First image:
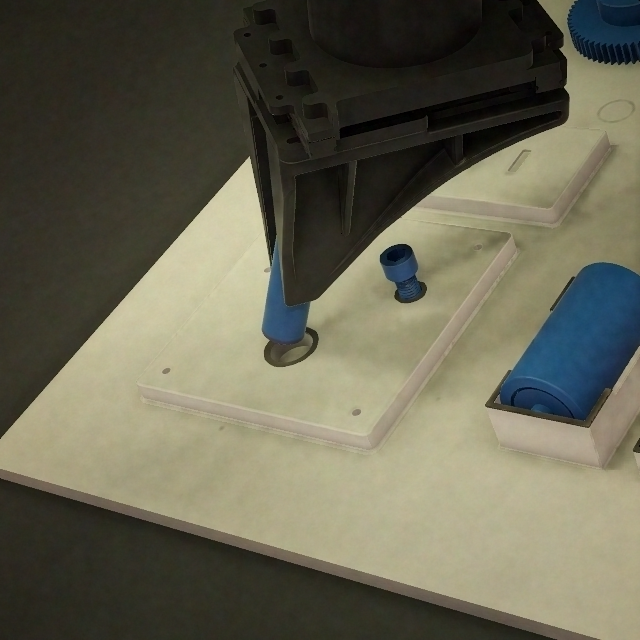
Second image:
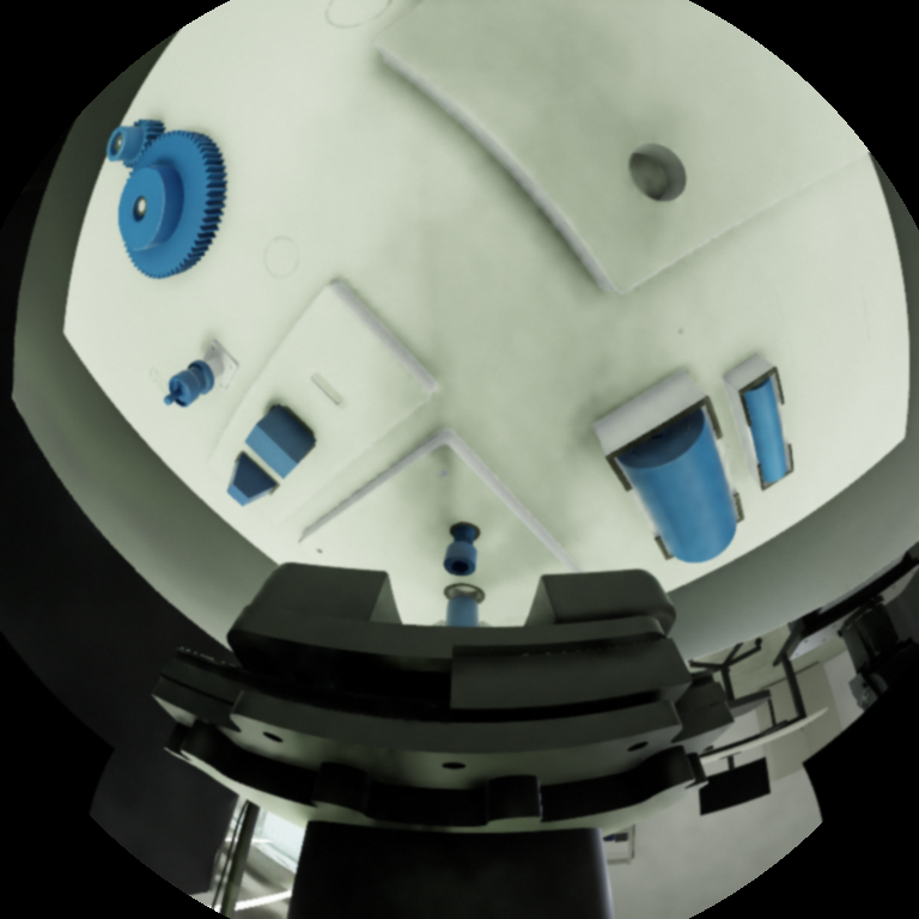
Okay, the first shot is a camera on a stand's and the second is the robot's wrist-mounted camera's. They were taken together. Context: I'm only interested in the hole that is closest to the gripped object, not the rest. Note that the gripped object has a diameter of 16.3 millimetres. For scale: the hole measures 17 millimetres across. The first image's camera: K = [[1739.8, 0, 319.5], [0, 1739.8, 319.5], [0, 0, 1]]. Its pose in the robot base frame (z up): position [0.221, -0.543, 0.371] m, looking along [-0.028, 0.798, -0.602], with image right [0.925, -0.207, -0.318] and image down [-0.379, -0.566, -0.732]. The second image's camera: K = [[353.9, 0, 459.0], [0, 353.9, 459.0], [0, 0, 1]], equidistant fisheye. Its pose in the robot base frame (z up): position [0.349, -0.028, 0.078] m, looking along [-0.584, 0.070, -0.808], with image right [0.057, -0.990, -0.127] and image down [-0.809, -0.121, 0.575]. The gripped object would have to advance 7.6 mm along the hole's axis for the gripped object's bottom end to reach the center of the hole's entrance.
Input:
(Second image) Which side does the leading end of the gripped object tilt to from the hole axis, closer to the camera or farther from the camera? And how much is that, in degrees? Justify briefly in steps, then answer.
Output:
If it were straight, the gripped object would be seen about 60° from end-on
It's seen about 33° from end-on
Its rear end leans 60 - 33 = 27° closer to the camera, so its leading end points farther from the camera
So: 27° farther
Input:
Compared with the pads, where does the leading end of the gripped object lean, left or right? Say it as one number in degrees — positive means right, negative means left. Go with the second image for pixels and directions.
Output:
0
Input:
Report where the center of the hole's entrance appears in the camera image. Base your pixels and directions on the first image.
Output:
(291, 346)
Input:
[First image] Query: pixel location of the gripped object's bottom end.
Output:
(283, 332)
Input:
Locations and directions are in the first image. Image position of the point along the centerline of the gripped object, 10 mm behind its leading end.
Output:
(286, 310)
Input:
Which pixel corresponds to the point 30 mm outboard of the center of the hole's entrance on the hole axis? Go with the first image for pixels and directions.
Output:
(264, 286)
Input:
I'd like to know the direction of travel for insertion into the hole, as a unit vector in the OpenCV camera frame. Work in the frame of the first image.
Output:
[0.32, 0.73, 0.60]
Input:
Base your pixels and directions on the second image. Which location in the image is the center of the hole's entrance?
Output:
(464, 595)
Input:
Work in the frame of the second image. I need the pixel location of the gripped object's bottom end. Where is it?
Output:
(462, 607)
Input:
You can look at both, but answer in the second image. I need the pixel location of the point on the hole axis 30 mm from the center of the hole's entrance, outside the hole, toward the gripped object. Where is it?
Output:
(457, 645)
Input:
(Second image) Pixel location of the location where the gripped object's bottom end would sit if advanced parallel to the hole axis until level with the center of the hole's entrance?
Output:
(464, 595)
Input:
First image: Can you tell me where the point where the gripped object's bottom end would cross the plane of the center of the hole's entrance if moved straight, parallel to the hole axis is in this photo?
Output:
(289, 346)
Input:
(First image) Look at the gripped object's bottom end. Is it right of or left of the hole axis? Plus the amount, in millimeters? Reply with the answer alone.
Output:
0.5 mm left
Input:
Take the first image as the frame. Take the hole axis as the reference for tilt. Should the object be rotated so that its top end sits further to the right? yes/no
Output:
no
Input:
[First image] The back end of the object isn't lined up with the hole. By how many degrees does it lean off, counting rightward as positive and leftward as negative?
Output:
+26°
